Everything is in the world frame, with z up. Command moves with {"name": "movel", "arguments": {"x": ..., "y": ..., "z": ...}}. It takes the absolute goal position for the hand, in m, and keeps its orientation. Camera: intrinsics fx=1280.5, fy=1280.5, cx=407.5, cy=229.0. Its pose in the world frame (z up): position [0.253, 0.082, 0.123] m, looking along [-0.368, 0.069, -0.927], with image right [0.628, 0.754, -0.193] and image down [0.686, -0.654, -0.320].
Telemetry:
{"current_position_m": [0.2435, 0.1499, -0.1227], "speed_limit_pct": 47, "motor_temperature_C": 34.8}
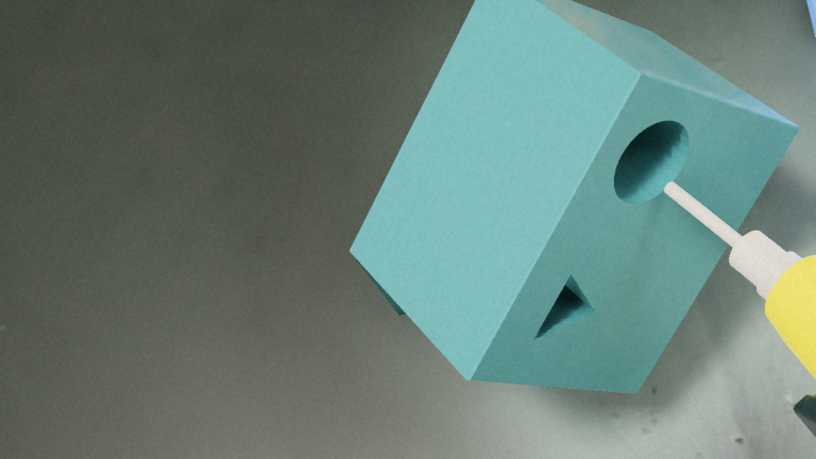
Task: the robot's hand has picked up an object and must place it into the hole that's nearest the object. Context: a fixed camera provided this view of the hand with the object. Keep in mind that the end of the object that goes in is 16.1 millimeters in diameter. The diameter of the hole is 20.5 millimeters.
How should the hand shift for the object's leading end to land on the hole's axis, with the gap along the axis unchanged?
{"name": "movel", "arguments": {"x": 0.2406, "y": 0.1494, "z": -0.1153}}
